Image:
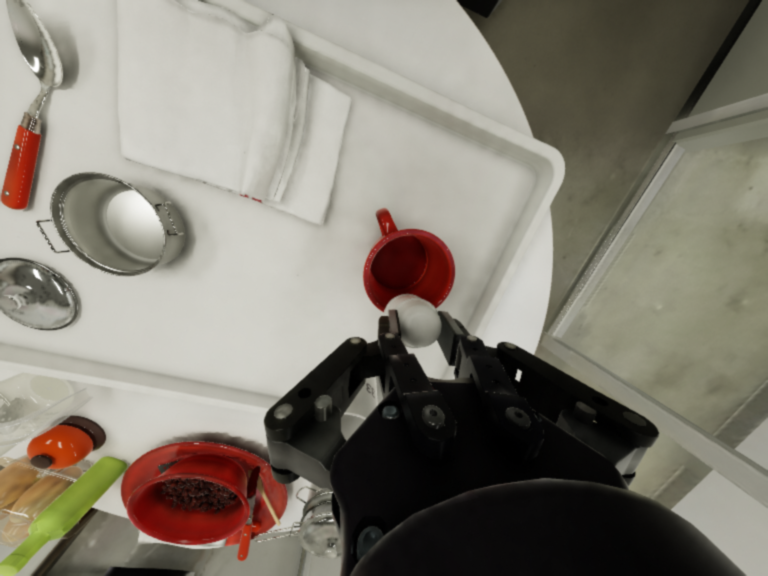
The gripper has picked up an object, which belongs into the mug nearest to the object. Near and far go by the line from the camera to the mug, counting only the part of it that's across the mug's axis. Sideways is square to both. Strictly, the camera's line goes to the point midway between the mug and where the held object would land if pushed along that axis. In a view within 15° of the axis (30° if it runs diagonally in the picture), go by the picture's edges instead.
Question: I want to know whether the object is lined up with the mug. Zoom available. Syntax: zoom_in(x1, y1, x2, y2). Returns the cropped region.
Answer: zoom_in(300, 190, 530, 420)
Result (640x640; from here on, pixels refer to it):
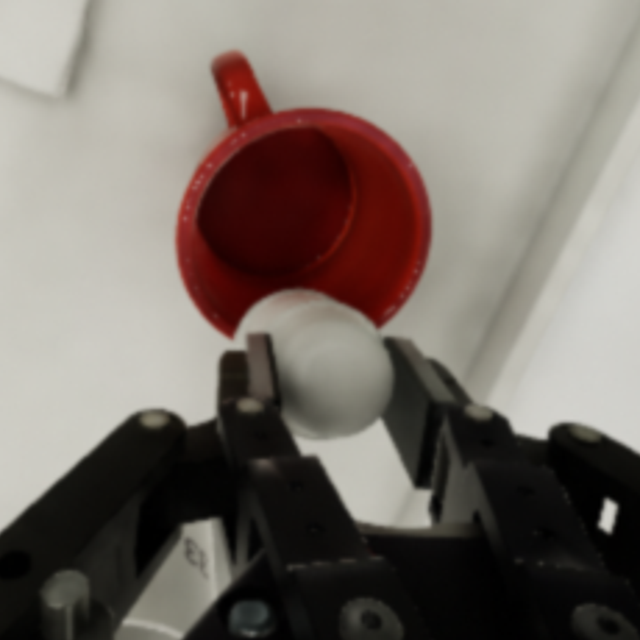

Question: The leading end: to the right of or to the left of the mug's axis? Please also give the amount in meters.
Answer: 0.022 m left

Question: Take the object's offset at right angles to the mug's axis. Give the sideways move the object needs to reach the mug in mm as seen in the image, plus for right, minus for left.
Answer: +22 mm

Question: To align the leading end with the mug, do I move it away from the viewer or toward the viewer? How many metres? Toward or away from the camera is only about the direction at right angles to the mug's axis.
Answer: 0.029 m toward

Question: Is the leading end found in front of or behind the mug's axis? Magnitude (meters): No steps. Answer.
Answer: 0.029 m behind

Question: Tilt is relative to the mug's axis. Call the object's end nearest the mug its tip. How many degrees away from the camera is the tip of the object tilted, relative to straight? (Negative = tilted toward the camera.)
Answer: 19.1°

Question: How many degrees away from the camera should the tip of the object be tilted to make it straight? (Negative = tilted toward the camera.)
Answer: -19.1°

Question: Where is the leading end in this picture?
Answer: [297, 354]

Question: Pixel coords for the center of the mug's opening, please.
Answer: [307, 242]

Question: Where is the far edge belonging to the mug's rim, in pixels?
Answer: [355, 335]

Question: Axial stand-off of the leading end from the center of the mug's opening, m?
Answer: Hard to tell at this size: about 0.003 to 0.026 m. A closer look would settle it.

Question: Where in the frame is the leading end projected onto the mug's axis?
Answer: [316, 254]

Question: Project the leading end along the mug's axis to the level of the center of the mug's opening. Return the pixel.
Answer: [290, 336]
